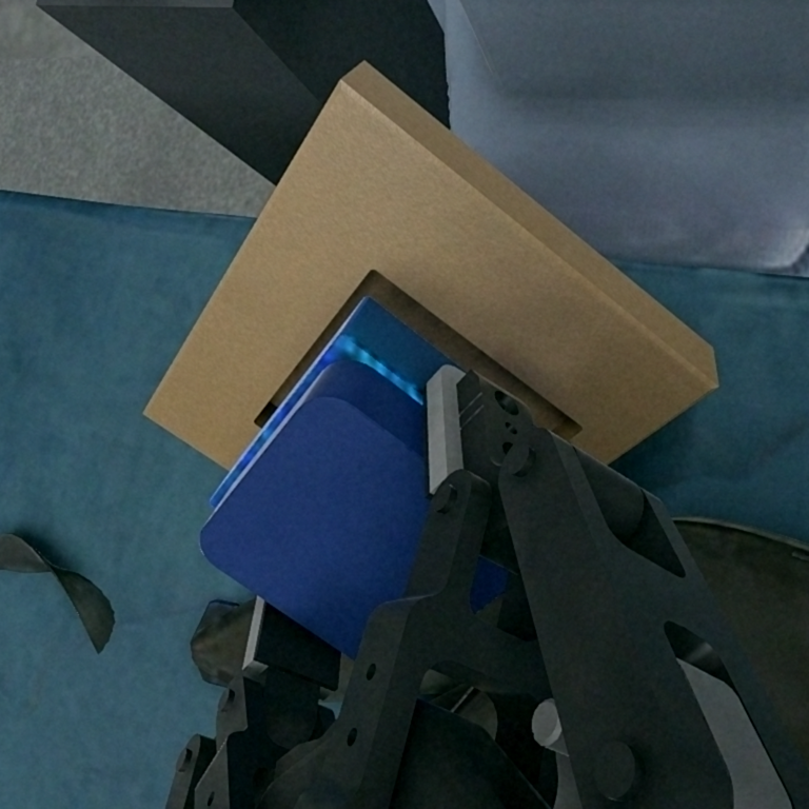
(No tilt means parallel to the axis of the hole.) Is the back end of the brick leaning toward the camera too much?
Yes
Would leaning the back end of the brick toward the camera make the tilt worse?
Yes
